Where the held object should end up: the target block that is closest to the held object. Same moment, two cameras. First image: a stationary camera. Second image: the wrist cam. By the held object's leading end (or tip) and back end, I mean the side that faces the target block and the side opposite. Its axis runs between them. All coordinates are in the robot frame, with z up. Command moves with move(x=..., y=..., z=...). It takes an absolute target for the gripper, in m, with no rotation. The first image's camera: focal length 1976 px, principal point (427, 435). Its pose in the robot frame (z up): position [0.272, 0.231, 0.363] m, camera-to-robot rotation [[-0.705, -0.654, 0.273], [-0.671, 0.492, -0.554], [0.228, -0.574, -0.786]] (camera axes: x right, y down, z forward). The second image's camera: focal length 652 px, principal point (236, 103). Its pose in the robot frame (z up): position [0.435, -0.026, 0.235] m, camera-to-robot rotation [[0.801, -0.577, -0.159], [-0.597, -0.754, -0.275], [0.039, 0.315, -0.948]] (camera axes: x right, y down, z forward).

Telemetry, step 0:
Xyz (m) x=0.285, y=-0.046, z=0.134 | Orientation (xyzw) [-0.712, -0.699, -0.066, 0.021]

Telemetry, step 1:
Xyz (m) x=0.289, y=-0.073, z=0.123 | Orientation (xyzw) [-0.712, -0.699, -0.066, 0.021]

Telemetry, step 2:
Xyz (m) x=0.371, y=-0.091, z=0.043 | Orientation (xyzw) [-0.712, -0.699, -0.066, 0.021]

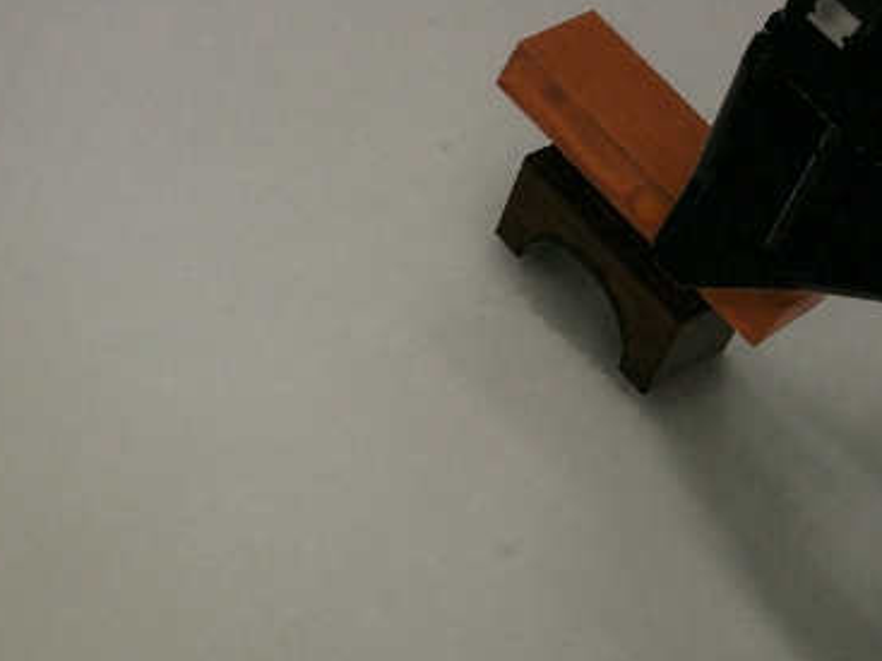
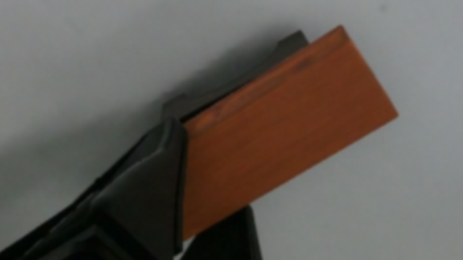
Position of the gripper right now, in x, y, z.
x=0.371, y=-0.091, z=0.043
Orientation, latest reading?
[-0.712, -0.699, -0.066, 0.021]
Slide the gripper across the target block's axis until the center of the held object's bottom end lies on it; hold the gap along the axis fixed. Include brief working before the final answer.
Now at x=0.371, y=-0.091, z=0.043
Move by x=0.002, y=-0.004, z=0.000
x: 0.371 + 0.002 = 0.373
y: -0.091 - 0.004 = -0.095
z: 0.043 + 0.000 = 0.043
Answer: move(x=0.373, y=-0.095, z=0.043)
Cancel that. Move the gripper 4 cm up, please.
move(x=0.371, y=-0.091, z=0.083)
